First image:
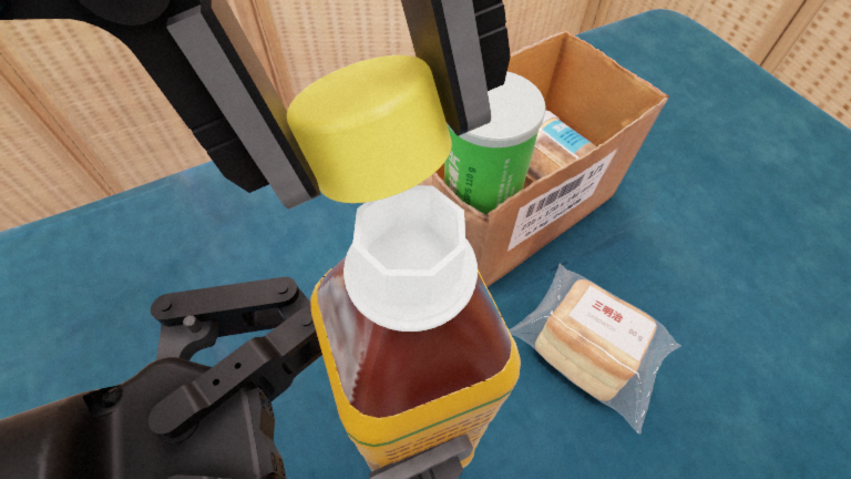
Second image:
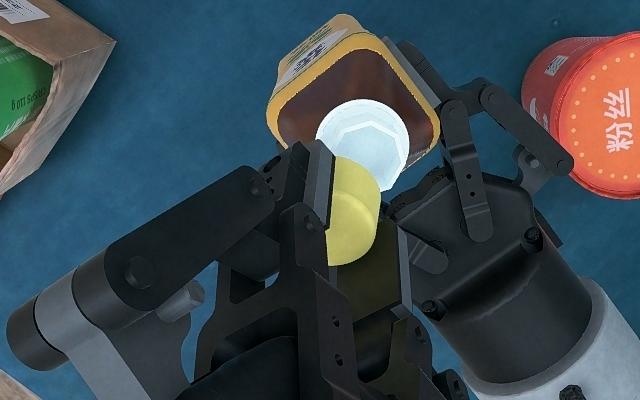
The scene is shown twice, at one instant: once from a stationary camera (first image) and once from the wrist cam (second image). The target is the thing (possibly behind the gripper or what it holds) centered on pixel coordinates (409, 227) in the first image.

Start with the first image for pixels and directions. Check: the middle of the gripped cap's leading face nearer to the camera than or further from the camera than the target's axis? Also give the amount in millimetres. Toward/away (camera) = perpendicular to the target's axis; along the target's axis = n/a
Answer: further, 14.1 mm
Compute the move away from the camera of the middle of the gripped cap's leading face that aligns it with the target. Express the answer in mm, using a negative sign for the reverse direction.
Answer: -14.1
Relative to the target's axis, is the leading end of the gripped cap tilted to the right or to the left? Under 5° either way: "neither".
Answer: right
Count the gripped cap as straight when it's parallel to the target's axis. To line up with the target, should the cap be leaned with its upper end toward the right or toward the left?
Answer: Its upper end should be leaned toward the right.
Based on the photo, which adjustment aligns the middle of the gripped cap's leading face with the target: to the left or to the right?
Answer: right
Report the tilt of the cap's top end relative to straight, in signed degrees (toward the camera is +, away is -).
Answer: -17°
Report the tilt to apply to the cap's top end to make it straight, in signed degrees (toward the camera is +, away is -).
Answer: +17°
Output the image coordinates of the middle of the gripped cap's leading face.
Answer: (383, 159)
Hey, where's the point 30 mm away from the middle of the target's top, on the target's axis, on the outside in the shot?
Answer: (406, 121)
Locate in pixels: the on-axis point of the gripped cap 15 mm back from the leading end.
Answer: (359, 97)
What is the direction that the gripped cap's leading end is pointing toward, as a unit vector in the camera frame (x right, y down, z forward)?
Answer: [0.27, 0.74, 0.62]
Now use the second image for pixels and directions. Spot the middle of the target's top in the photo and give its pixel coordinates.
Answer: (366, 159)
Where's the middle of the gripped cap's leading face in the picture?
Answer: (332, 195)
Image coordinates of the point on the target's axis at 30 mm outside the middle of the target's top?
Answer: (376, 188)
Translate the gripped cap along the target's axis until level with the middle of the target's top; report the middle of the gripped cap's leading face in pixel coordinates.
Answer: (331, 188)
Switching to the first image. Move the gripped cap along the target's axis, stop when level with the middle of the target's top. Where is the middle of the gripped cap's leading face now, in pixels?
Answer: (385, 179)
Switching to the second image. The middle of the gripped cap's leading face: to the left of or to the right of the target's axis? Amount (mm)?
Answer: left, 13.2 mm
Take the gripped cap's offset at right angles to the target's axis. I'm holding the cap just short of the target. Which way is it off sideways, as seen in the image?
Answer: Left.
